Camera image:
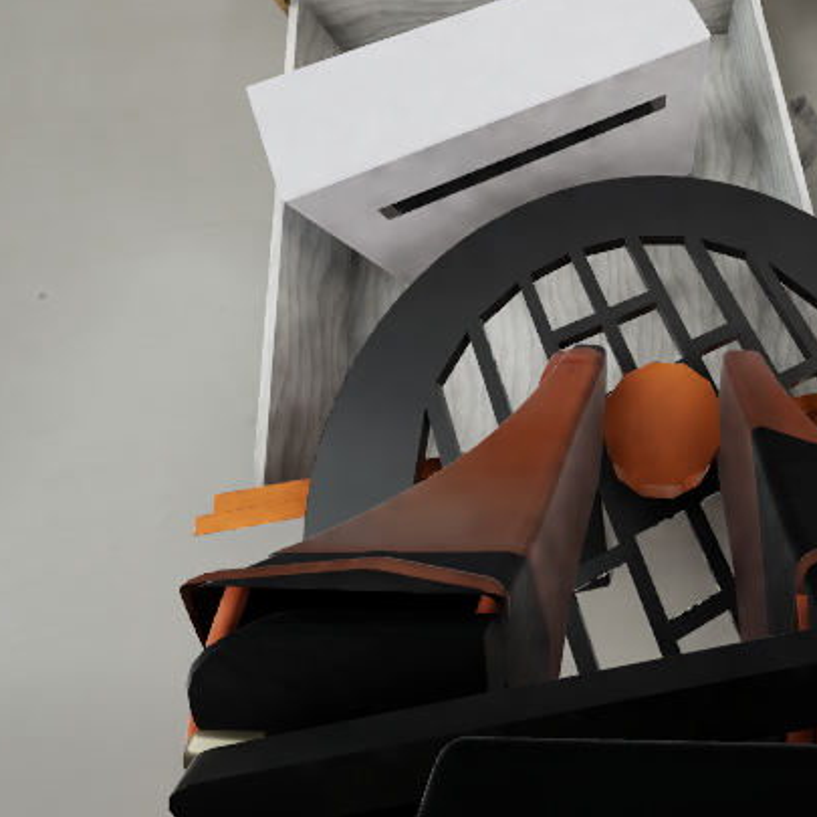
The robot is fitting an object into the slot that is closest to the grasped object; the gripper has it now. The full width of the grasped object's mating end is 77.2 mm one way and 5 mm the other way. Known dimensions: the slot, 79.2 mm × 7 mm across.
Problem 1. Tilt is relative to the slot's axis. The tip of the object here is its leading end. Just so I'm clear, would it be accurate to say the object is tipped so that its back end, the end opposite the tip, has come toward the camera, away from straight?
Yes

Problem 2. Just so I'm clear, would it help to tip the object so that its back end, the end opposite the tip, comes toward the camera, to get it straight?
No

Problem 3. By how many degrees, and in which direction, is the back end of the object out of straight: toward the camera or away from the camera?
10°, toward the camera

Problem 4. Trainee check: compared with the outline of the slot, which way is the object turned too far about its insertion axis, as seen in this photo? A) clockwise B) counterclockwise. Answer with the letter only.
A

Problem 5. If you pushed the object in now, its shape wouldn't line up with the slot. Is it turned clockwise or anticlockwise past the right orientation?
It's turned clockwise past it.
